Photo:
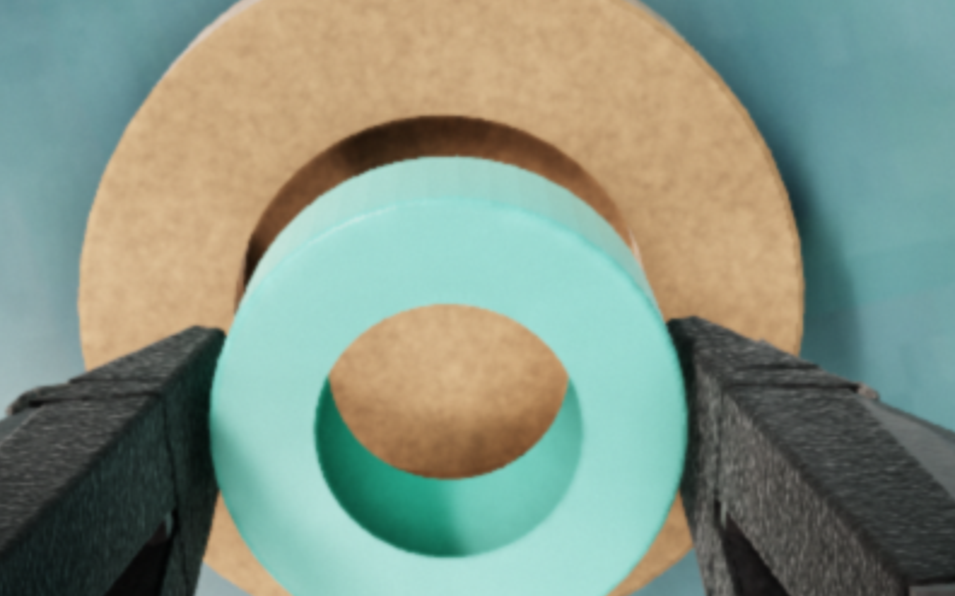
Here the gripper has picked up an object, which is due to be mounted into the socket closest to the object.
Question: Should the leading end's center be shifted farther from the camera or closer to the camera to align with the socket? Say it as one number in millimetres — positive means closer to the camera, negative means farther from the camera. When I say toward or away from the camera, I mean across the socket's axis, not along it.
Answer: -2
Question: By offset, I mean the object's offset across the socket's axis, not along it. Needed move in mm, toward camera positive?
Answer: -2 mm
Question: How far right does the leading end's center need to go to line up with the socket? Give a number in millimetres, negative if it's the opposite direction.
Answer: -1
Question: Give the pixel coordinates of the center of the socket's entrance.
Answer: (441, 318)
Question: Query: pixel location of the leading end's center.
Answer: (448, 366)
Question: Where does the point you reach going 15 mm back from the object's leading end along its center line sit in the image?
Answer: (448, 417)
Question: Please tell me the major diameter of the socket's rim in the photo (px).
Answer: 415 px
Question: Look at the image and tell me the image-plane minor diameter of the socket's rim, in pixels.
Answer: 394 px
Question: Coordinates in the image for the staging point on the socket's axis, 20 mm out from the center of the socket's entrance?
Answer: (444, 379)
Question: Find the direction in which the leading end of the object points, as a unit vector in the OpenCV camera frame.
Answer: [0.01, -0.22, 0.97]
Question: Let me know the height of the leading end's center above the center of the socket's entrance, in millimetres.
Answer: 22 mm
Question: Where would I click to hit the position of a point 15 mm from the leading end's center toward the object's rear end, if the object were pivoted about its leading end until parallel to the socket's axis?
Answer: (451, 421)
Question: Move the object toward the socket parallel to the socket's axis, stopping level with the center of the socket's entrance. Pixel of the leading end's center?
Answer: (445, 298)
